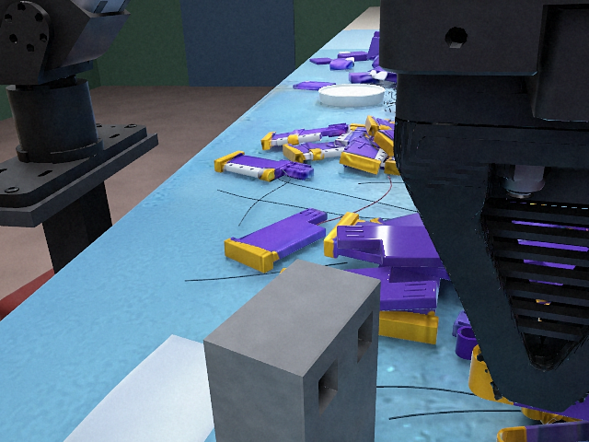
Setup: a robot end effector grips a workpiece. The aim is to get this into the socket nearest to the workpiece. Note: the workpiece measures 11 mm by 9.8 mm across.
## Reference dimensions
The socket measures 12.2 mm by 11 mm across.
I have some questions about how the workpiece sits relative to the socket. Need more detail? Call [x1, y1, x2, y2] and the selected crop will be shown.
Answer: [300, 220, 510, 430]
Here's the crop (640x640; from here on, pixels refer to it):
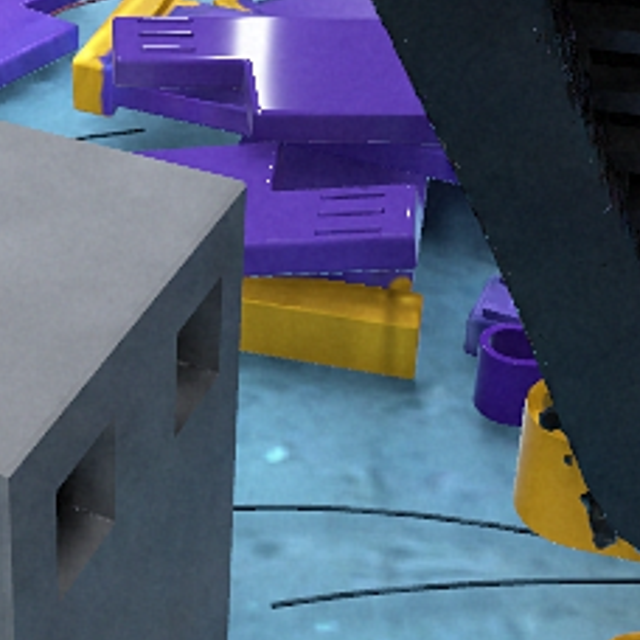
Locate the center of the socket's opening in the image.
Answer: [199, 355]
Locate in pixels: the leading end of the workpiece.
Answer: [518, 448]
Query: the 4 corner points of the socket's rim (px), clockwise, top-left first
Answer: [222, 274], [219, 374], [174, 438], [177, 333]
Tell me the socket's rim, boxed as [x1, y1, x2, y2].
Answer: [174, 274, 222, 438]
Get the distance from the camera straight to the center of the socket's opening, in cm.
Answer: 16.0 cm
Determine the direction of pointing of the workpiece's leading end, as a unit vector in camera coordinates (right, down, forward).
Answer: [-0.94, -0.11, 0.32]
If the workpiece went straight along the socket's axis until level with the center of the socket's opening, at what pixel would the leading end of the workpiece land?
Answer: [187, 346]
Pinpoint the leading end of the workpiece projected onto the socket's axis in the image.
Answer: [523, 455]
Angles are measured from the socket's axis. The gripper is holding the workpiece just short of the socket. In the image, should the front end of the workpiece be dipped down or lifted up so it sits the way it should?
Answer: up
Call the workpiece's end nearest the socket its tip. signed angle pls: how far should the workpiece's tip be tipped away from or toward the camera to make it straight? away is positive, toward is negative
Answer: +8°
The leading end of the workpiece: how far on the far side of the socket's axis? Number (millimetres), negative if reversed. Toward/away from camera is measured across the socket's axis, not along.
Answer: -4
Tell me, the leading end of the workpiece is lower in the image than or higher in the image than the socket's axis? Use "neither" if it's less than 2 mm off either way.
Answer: neither
